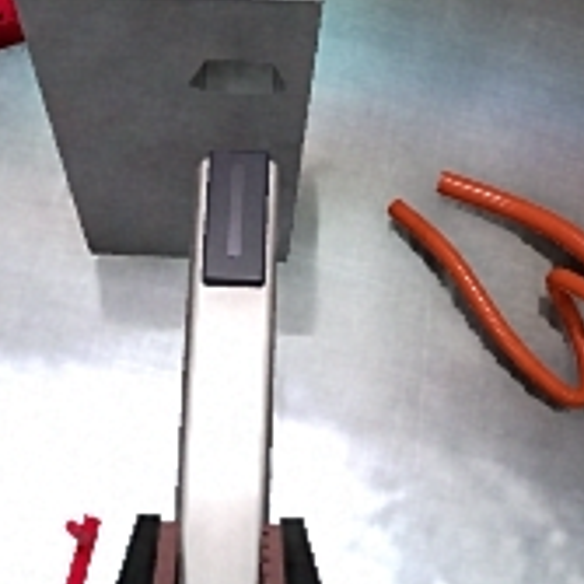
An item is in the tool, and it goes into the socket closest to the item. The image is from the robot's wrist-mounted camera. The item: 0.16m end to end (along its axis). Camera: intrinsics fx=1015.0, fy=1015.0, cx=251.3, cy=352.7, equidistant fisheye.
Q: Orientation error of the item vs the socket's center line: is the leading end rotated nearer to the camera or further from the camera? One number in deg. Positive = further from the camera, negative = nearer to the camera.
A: 0
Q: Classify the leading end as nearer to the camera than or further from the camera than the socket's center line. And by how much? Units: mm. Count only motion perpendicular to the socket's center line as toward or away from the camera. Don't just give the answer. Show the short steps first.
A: Leading end at [237, 159], socket at [237, 77]
Gap along the axis ≈ 12.8 mm
Pushed straight in, it lands at [241, 104]
Its miss has a component of 27.2 px further from the camera
Scale that way ≈ 2.69 px/mm
Offset = 27.2 / 2.69 = 10.1 mm
Answer: further, 10.1 mm
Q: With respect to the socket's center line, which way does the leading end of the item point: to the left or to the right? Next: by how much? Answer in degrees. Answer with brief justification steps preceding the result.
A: Leading end at [237, 159]
50 mm back along its center line: [225, 403]
If it were straight, that would be at [224, 404]
The difference has a component of 0.9 px to the right
At about 5.55 px/mm, that's 0.9 / 5.55 = 0.2 mm
Its back end leans asin(0.2 / 50) = 0° that way
Answer: 0°
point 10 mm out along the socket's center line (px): [235, 120]
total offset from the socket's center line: 10.1 mm
